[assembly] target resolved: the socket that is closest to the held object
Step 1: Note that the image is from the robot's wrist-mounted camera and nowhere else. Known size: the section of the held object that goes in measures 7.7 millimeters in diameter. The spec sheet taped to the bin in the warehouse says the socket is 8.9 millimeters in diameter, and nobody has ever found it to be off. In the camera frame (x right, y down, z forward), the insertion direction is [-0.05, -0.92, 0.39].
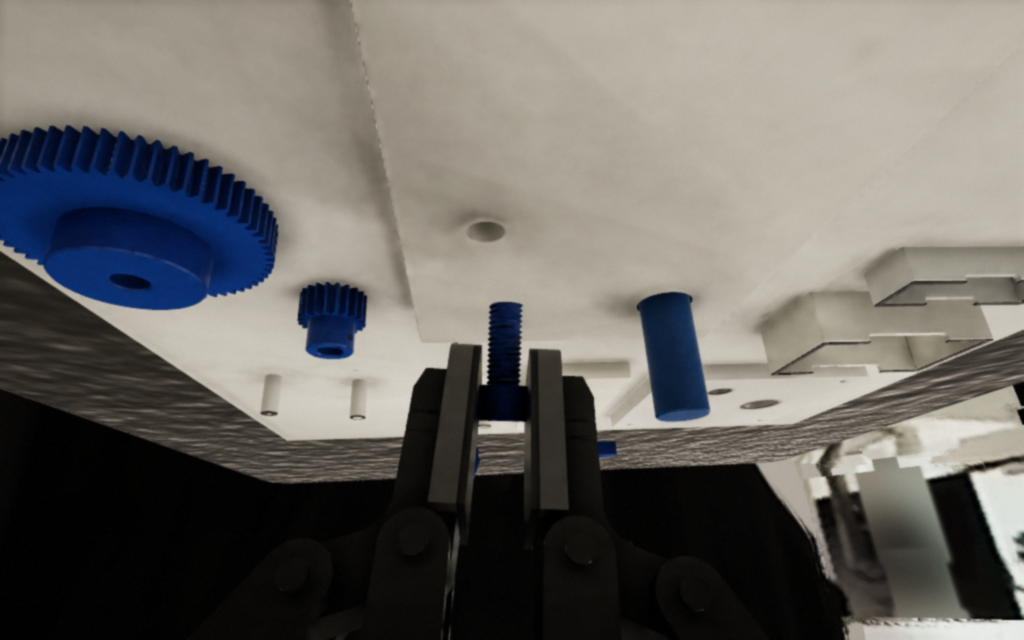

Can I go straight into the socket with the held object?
No. Swing the held object's tail end 4 degrees to the right and 13 degrees toward the viewer, pivoting on its leading end. Shift the held object 4 mm to the left and 4 mm toward the viewer. Then slide it straight in.
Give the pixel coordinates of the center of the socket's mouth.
(485, 233)
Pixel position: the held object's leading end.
(506, 304)
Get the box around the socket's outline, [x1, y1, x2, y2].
[466, 222, 504, 242]
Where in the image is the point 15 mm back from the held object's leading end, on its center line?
(504, 369)
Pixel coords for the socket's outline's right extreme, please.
(504, 232)
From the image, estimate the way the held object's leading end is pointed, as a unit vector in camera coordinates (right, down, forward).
[0.03, -0.98, 0.17]
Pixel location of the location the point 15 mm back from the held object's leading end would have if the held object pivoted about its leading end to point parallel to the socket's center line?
(509, 366)
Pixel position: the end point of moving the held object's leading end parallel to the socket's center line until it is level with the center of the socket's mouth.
(503, 241)
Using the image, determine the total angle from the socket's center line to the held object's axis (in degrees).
14
